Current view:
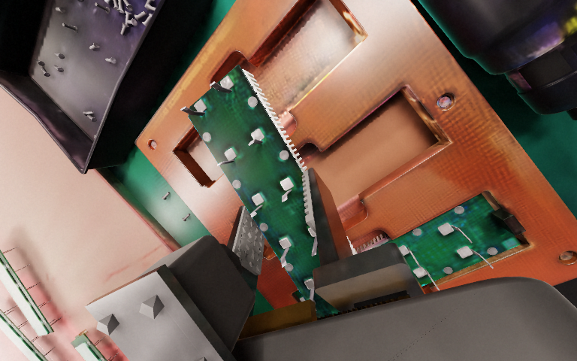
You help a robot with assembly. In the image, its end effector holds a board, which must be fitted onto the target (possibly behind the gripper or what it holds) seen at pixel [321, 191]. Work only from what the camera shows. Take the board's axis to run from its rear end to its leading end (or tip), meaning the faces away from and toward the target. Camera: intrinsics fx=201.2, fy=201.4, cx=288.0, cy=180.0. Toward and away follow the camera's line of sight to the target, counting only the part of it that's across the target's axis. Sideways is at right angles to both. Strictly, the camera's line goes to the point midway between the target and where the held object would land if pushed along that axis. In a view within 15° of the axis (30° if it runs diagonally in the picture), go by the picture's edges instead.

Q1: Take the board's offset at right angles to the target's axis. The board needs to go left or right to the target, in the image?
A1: Right

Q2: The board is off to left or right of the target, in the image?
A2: Left

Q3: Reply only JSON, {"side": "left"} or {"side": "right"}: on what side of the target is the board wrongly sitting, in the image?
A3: {"side": "left"}

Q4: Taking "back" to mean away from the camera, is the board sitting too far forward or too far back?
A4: too far back

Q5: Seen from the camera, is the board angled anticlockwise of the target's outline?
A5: No
